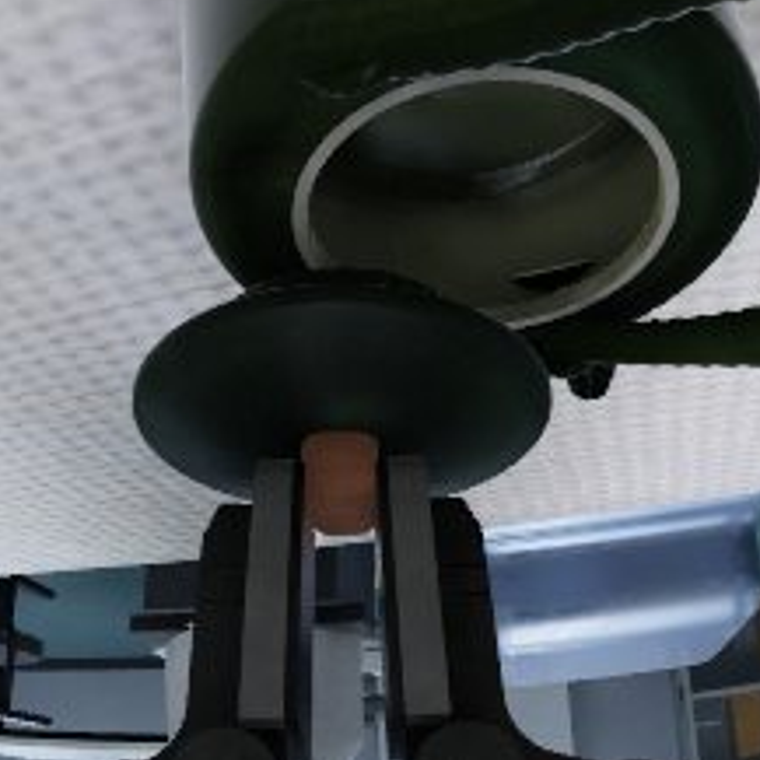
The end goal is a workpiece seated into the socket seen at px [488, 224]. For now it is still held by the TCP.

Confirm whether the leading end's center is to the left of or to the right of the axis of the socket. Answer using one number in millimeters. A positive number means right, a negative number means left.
-23
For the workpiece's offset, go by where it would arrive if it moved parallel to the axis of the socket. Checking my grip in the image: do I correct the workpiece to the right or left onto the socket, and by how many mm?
Right, 23 mm
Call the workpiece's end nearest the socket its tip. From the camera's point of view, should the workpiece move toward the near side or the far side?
Toward the near side.
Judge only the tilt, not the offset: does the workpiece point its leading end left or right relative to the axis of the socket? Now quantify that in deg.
0 deg
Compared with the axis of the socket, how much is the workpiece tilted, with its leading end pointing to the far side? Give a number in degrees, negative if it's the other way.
+1
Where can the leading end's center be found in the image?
(341, 354)
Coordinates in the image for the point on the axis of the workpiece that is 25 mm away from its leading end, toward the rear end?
(342, 504)
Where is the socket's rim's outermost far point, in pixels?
(483, 326)
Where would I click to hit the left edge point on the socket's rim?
(307, 236)
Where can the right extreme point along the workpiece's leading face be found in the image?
(478, 346)
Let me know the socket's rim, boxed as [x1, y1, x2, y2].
[307, 83, 665, 326]
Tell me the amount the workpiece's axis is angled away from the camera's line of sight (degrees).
56 deg
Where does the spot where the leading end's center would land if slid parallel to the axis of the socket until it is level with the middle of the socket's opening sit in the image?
(341, 297)
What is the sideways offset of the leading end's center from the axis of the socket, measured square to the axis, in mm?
28 mm
